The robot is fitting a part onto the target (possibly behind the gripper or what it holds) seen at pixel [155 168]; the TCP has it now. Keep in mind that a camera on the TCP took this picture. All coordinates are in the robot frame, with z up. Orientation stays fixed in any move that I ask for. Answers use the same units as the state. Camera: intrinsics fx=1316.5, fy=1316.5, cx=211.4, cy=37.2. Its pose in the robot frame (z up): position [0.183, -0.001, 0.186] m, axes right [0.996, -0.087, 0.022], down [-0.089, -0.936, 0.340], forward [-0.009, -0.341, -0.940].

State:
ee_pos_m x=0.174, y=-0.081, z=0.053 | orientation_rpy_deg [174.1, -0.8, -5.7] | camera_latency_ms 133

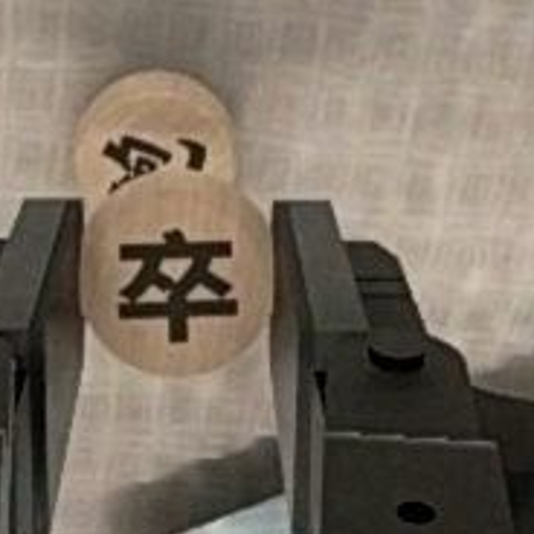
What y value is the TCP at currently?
-0.081 m
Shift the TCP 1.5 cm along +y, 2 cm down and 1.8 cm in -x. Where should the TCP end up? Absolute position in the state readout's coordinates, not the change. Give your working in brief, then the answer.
Now at x=0.174, y=-0.081, z=0.053
Move by x=-0.018, y=0.015, z=-0.020
x: 0.174 - 0.018 = 0.156
y: -0.081 + 0.015 = -0.066
z: 0.053 - 0.020 = 0.033
Final answer: x=0.156, y=-0.066, z=0.033
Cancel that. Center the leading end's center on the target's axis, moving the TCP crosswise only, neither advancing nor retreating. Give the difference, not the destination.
x=-0.004, y=-0.002, z=0.000
